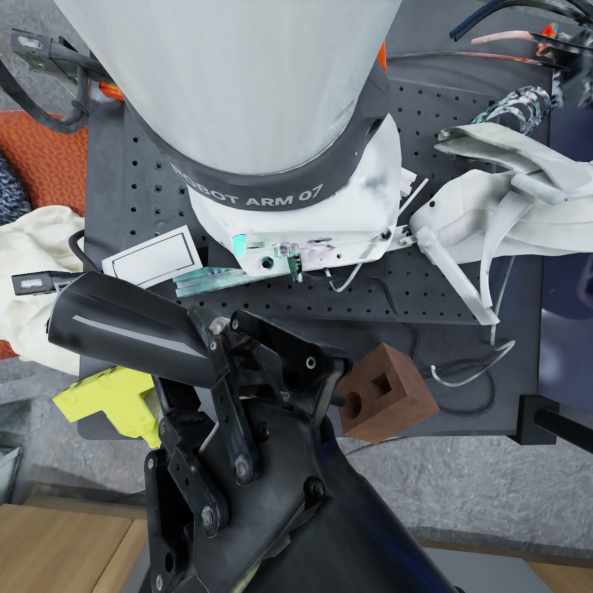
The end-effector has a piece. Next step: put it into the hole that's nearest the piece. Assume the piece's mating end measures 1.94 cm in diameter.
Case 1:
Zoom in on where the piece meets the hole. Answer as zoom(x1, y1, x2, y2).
zoom(300, 360, 400, 460)
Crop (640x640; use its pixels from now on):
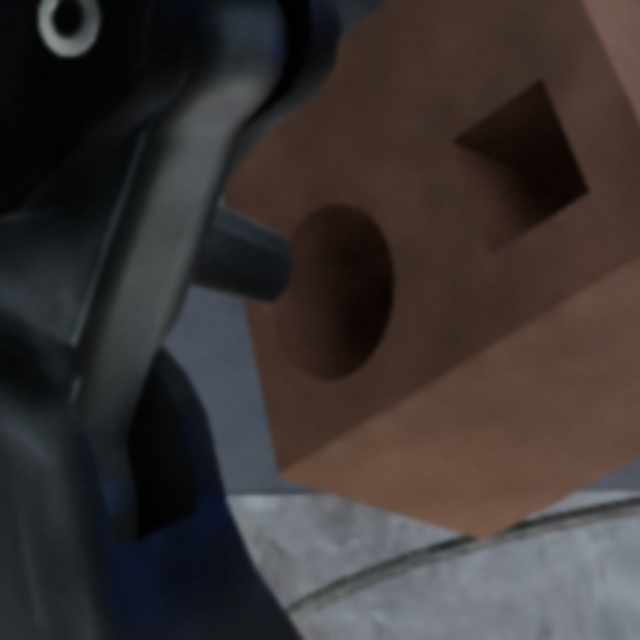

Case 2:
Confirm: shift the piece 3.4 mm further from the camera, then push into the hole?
Yes. It's already straight, so go ahead.
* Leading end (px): (267, 266)
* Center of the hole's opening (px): (330, 289)
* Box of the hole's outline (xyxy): [272, 203, 393, 381]
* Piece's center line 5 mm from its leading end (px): (241, 257)
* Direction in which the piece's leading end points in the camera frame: [0.81, 0.43, 0.39]
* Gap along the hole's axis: 16.0 mm
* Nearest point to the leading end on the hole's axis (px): (252, 260)
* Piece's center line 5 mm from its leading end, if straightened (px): (241, 256)
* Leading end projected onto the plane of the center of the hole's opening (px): (346, 296)
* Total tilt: 2°
